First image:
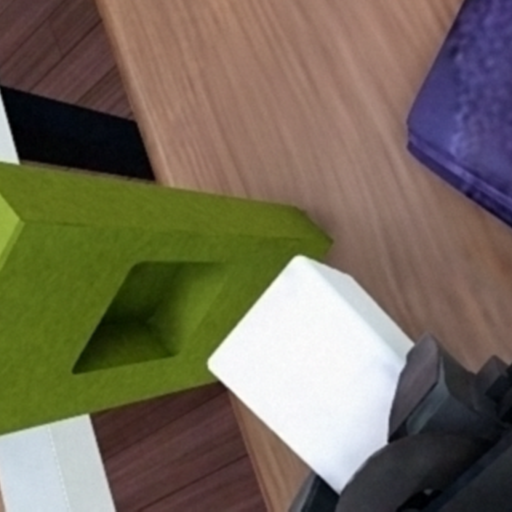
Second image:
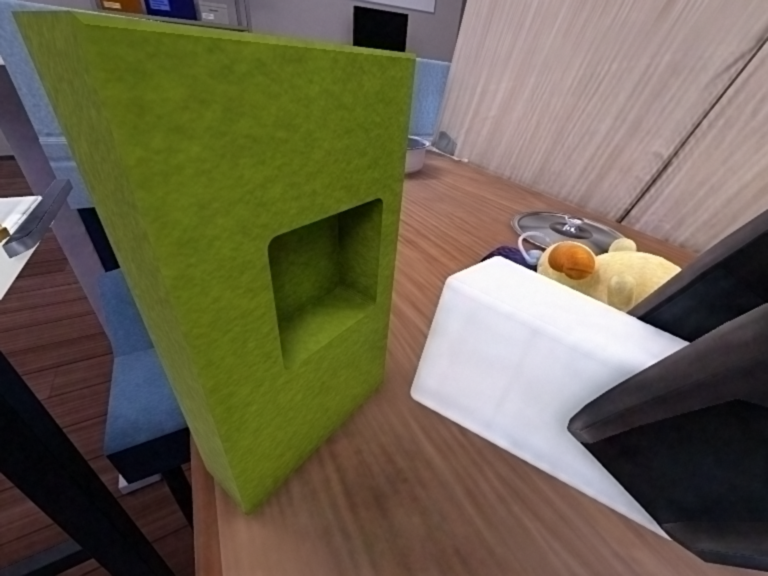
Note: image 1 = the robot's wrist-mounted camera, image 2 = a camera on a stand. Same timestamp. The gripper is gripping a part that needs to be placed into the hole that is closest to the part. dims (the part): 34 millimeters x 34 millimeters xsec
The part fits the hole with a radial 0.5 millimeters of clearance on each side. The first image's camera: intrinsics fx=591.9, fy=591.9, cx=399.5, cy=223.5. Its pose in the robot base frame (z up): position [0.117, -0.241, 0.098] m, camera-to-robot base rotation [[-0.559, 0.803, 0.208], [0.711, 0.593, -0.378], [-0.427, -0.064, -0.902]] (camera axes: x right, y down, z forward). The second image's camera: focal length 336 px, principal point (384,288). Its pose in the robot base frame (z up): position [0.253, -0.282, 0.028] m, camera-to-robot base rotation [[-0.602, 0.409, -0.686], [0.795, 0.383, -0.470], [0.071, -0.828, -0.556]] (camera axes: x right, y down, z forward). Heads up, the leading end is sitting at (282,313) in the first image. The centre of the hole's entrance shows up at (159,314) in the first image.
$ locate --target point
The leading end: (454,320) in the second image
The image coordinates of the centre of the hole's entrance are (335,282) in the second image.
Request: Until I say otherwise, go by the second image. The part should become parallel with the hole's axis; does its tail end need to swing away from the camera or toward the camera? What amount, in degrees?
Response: 0°
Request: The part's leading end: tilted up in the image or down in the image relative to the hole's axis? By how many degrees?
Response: up, 1°
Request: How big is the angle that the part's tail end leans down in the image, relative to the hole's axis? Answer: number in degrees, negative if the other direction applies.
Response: 1
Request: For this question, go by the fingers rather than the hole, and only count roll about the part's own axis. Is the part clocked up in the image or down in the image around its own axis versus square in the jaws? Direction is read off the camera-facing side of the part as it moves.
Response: up
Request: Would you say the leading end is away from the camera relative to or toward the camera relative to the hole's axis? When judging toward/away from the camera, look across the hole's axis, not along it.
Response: away
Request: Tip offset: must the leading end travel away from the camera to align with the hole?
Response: no
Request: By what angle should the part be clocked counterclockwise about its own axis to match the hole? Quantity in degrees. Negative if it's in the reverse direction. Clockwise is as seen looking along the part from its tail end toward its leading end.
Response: 13
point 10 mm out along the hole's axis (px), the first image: (181,339)
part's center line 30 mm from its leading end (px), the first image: (363,396)
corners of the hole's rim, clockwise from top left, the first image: (135,261), (238,261), (178,355), (67,375)
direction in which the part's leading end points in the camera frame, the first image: [-0.71, -0.60, 0.36]
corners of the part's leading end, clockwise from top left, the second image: (445,273), (495,253), (459,349), (405,398)
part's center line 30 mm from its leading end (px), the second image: (571,379)
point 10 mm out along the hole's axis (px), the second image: (367,298)
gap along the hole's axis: 0.0244 m
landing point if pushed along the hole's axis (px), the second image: (381,285)
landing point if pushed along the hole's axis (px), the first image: (225,255)
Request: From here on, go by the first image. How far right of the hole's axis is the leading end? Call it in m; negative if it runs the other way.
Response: 0.0223
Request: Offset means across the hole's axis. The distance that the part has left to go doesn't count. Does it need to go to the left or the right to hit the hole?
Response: left
